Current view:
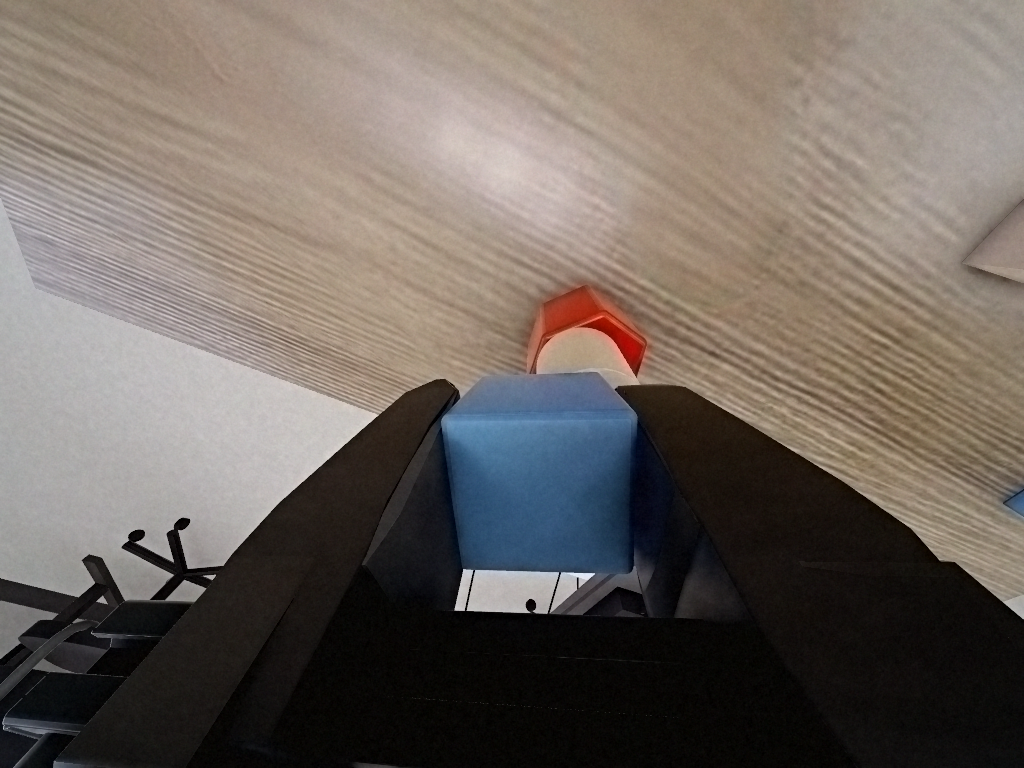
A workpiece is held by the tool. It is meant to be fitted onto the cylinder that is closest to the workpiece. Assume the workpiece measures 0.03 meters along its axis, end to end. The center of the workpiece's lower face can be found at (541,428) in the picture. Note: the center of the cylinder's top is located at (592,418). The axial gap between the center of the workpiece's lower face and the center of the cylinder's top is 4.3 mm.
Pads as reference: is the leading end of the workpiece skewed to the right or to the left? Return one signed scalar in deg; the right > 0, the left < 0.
-0.3

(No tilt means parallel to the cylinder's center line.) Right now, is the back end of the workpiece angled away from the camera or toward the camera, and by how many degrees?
Toward the camera, 16.7 degrees

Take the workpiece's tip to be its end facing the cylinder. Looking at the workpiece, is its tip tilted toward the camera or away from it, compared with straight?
away

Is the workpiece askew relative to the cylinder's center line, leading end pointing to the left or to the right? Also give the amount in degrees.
1.3° left
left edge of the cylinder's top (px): (536,424)
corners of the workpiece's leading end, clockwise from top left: (479,375), (600,370), (600,478), (489,479)
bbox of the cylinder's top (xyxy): [536, 369, 649, 458]
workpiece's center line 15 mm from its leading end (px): (540,455)
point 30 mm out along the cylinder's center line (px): (619,521)
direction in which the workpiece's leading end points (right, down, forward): [0.10, -0.23, 0.97]
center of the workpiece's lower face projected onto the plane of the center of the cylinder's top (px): (541,418)
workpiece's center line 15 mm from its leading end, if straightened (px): (542,473)
